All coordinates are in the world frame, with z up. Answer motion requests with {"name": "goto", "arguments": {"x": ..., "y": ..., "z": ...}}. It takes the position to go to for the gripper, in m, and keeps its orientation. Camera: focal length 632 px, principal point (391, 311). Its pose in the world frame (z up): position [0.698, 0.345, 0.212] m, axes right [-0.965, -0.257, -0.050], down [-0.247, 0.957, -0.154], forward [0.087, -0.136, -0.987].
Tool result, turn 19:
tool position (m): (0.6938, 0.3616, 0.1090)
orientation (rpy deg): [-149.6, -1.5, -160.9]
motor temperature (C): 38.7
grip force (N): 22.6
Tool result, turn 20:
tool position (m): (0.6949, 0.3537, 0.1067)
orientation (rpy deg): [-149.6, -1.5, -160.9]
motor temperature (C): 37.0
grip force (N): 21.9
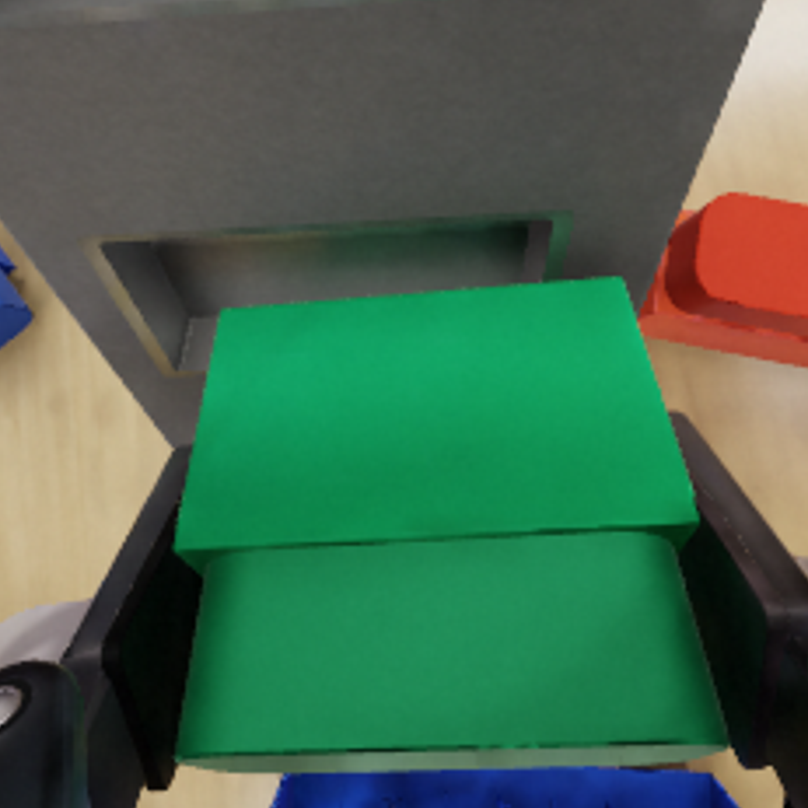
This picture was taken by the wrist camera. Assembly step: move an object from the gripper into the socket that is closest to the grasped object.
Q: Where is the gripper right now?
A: (0.6949, 0.3537, 0.1067)
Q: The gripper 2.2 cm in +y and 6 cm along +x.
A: {"name": "goto", "arguments": {"x": 0.7549, "y": 0.3757, "z": 0.1067}}
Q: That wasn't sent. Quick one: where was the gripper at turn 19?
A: (0.6938, 0.3616, 0.1090)
